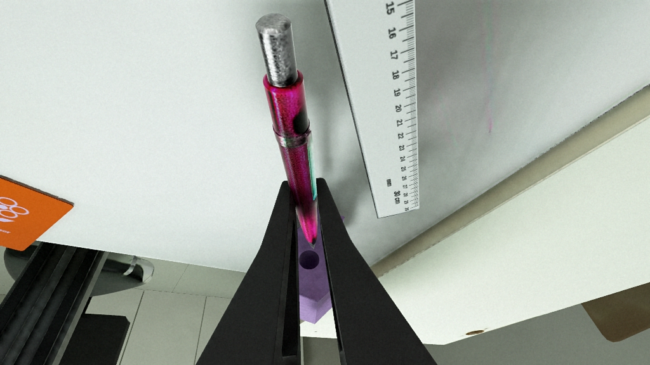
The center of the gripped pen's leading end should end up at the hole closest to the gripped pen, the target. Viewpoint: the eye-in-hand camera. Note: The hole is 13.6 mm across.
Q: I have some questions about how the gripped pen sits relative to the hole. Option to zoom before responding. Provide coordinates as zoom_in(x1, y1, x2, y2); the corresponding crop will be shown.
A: zoom_in(260, 200, 360, 300)
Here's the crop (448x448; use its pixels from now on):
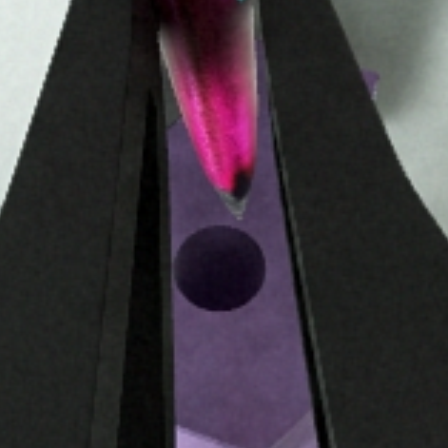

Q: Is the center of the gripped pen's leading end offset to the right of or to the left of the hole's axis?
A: Right

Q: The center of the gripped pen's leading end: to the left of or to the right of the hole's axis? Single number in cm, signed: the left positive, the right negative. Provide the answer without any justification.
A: -0.24

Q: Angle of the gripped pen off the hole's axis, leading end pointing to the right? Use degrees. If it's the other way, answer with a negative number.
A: 4

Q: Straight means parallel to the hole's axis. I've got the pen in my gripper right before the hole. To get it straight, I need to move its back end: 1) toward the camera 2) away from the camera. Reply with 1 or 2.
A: 2

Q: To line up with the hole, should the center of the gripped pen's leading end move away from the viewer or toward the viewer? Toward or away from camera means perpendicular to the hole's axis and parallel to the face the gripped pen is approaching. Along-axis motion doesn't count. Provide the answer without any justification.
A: Toward

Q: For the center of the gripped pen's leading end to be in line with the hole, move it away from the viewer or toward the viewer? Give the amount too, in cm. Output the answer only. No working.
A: Toward, 0.47 cm

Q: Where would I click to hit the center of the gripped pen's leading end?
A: x=239, y=215

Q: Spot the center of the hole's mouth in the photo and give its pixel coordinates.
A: x=219, y=267

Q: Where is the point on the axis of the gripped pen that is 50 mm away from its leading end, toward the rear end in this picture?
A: x=215, y=80

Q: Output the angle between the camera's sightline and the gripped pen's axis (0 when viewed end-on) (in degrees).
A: 17°

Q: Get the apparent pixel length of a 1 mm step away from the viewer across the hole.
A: 6.4

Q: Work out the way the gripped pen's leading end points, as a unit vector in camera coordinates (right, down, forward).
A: [0.02, 0.50, 0.86]

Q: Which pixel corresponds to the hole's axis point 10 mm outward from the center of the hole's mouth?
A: x=221, y=235

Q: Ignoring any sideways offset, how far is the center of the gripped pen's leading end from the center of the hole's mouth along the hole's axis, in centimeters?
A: 0.71 cm

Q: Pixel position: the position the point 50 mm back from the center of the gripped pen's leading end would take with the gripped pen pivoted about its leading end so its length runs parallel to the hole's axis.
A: x=253, y=4

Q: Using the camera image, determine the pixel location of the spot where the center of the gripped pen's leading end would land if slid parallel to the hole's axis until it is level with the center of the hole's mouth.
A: x=237, y=238
